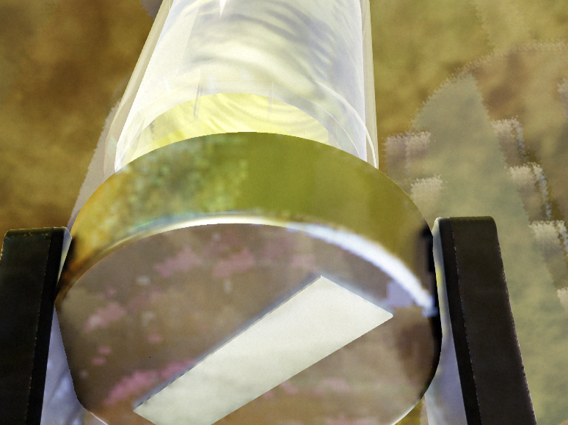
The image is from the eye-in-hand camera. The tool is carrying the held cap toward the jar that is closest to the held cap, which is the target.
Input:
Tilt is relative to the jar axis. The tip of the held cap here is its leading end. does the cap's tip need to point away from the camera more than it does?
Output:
yes
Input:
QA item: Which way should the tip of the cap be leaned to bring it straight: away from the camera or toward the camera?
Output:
The tip should be leaned 6° away from the camera.
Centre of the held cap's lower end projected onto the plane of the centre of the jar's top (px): (256, 202)
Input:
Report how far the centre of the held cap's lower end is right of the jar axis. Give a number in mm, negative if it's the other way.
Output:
2.8
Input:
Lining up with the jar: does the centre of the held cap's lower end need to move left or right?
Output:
Left
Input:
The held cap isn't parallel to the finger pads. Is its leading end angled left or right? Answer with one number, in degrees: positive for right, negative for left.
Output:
3
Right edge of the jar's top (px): (371, 241)
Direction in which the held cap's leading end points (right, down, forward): [0.03, -0.69, 0.72]
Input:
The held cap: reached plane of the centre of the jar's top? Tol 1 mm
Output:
No
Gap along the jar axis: 16.6 mm
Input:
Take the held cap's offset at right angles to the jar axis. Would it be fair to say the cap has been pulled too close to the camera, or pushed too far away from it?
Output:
pulled
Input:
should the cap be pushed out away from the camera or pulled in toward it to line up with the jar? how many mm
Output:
pushed out away from the camera, 5.2 mm
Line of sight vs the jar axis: 37°
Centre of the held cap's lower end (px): (251, 278)
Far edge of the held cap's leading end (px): (241, 389)
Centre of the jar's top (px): (234, 231)
